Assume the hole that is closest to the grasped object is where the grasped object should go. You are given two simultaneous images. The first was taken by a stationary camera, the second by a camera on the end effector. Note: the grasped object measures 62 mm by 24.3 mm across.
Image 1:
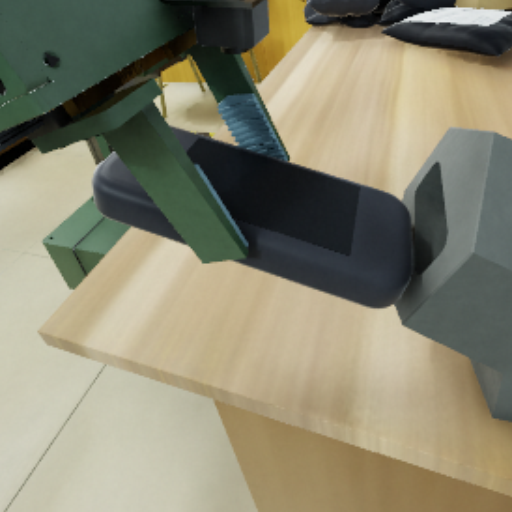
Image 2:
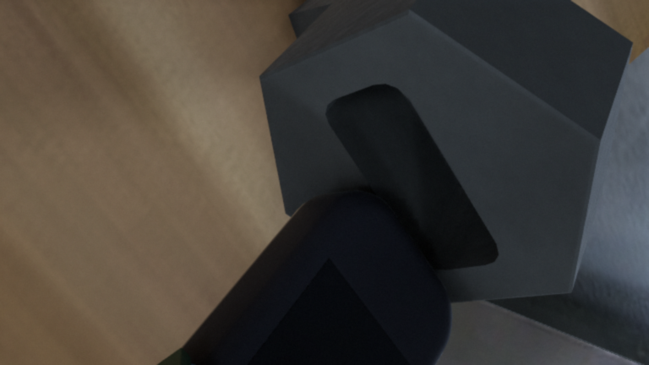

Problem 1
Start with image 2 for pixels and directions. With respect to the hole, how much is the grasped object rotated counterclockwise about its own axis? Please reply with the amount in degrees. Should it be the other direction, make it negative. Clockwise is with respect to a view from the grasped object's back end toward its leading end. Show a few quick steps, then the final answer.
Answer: Across its leading end, its midline runs from [361, 193] to [431, 293]
Matched to the hole, that would run from [361, 193] to [431, 293]
So it's rolled about 0°
=> 0

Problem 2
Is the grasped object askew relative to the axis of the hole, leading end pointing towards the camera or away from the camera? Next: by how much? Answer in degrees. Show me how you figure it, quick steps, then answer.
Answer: Leading end at [397, 245]
30 mm back along its center line: [346, 317]
If it were straight, that would be at [357, 315]
The difference has a component of 7.8 px away from the camera
At about 1.9 px/mm, that's 7.8 / 1.9 = 4.1 mm
Its back end leans asin(4.1 / 30) = 8° that way, so its leading end points towards the camera
=> towards, 8 degrees

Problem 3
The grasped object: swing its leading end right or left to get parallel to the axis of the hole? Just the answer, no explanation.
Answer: left

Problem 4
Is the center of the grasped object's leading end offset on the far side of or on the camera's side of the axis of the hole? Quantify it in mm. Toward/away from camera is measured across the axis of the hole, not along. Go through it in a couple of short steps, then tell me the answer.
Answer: Image 2: leading end at [397, 245], hole at [413, 184]
Image 1: leading end at [407, 253], hole at [428, 212]
Let g be the gap along the axis, d the offset away from image 2's camera, and s the offset to the right in image 2
s ≈ 5.0 mm
In image 2 it looks 18.7 mm out along the axis: 0.71 g + 0.7 d - 0.01 s = 18.7
In image 1 it looks 22.9 mm across the axis (down is positive): 1.0 d = 22.9
Solving: g = 3.8 mm, d = 22.9 mm
=> far side, 22.9 mm

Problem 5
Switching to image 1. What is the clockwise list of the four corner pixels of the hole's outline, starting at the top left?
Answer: [439, 156], [449, 243], [415, 281], [414, 190]

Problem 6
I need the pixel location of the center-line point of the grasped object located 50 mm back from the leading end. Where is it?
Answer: [311, 222]

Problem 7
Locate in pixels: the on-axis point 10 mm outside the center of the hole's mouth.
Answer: [410, 204]

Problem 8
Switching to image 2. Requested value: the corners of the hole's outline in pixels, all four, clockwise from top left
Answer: [316, 105], [395, 76], [507, 262], [427, 272]

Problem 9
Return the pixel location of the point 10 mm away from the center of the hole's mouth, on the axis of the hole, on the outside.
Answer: [400, 206]

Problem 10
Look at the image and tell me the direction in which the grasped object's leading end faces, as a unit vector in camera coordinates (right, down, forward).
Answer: [0.54, -0.65, 0.53]

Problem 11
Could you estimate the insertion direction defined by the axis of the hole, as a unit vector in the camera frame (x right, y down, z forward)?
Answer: [0.45, -0.61, 0.65]

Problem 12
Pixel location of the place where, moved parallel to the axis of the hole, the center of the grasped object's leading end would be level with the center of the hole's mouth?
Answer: [402, 237]

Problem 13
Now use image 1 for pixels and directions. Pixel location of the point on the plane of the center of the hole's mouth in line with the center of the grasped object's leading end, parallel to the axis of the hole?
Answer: [414, 256]
